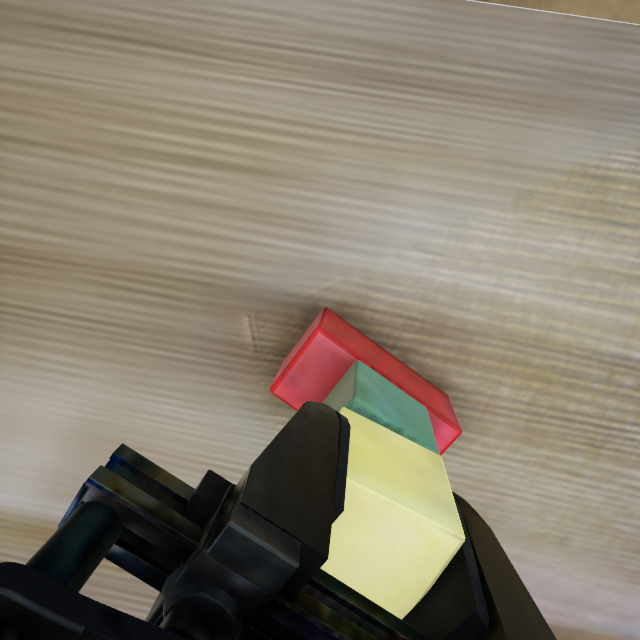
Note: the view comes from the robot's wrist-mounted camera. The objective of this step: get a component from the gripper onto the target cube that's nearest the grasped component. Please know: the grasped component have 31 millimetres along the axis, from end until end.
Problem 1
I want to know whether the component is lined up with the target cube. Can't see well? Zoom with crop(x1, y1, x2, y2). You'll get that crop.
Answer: crop(240, 380, 500, 640)
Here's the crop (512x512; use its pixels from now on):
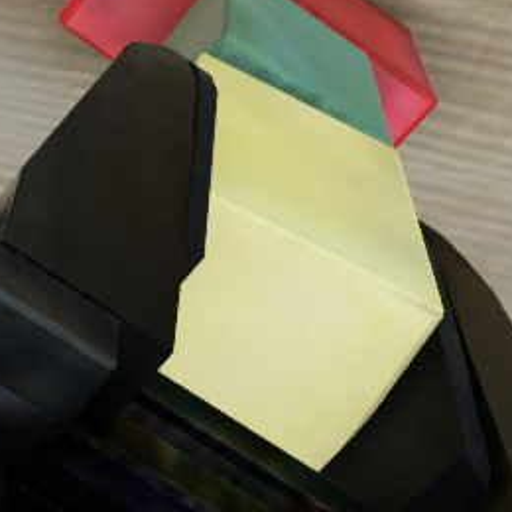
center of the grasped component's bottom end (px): (248, 184)
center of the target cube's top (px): (248, 167)
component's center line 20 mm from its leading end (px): (248, 285)
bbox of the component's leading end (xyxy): [105, 48, 399, 310]
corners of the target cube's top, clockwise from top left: (226, 31), (399, 152), (268, 294), (103, 182)
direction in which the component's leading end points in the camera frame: [0.09, -0.25, 0.96]
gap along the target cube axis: 5.2 mm
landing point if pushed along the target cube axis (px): (248, 163)
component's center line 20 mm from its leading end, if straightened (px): (248, 286)
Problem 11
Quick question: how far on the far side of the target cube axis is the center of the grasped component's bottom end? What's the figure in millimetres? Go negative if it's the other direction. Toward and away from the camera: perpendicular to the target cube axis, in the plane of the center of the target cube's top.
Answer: -0.8
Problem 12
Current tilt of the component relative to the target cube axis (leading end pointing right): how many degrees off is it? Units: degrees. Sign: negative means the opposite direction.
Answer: 0
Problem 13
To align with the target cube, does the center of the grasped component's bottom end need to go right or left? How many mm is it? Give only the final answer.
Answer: 0.0 mm
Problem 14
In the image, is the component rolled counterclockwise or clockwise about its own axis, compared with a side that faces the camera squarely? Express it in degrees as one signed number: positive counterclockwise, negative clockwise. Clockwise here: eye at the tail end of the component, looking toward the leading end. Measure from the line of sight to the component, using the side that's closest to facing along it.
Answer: -28
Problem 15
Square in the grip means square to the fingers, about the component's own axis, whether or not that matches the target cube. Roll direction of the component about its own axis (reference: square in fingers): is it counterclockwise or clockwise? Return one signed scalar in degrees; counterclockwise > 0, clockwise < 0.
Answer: 7
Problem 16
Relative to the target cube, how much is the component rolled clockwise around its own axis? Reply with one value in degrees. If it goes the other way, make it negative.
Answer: -9
